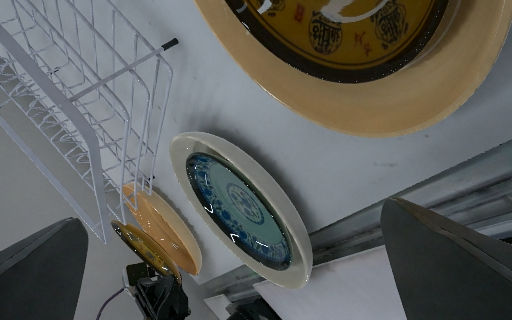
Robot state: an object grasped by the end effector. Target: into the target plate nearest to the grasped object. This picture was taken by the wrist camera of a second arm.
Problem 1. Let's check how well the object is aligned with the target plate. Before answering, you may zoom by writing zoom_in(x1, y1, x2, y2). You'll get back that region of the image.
zoom_in(40, 130, 230, 320)
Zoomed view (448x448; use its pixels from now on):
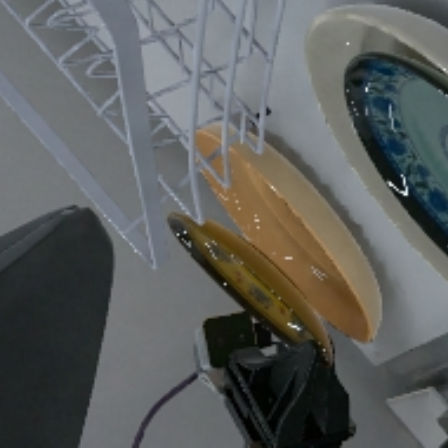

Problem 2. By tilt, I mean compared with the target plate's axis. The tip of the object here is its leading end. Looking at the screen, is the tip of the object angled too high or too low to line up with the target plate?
Too high

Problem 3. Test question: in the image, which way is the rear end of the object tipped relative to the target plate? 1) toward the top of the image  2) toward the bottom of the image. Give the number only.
2

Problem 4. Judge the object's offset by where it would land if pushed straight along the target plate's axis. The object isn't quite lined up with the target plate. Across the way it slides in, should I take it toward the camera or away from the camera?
away
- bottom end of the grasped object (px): [268, 271]
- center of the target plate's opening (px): [278, 238]
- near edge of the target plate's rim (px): [299, 219]
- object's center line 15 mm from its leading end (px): [252, 287]
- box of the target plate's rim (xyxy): [192, 132, 368, 339]
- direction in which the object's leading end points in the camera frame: [0.62, -0.67, 0.42]
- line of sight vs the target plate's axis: 79.3°
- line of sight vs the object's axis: 80.7°
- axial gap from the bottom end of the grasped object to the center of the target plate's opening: 25 mm
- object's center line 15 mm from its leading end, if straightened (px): [250, 285]
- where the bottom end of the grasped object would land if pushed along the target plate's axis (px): [295, 247]
